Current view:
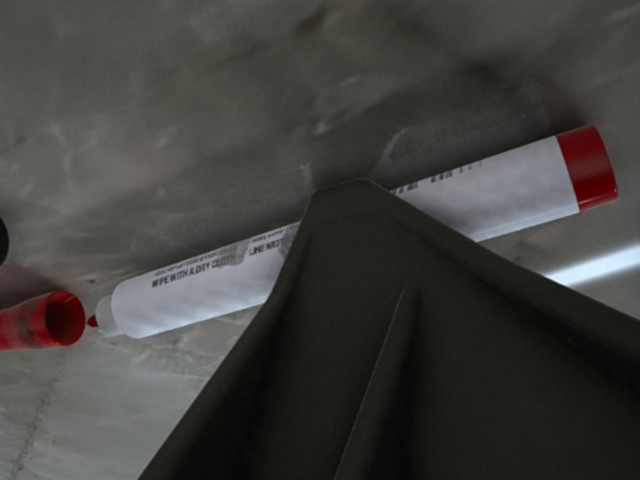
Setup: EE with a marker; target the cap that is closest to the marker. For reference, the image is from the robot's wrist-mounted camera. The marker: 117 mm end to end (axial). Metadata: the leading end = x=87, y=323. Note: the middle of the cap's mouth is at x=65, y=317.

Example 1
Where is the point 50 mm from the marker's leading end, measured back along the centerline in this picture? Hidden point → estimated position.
x=259, y=269
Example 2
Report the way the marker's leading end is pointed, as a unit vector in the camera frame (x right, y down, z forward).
[-0.88, 0.28, 0.39]
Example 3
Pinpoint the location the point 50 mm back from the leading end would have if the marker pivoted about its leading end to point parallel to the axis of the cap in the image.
x=270, y=285
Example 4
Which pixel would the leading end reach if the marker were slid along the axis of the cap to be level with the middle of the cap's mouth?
x=65, y=328
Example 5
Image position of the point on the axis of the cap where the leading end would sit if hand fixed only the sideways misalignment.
x=87, y=313
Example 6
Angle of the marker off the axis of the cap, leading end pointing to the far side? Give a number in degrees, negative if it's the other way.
4
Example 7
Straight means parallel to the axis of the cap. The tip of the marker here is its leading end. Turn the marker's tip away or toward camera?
toward
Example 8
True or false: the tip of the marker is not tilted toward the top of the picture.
True
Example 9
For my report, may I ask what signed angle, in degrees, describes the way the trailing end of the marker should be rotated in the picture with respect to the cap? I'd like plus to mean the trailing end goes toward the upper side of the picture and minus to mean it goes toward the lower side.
-4°
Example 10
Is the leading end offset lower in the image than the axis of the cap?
Yes
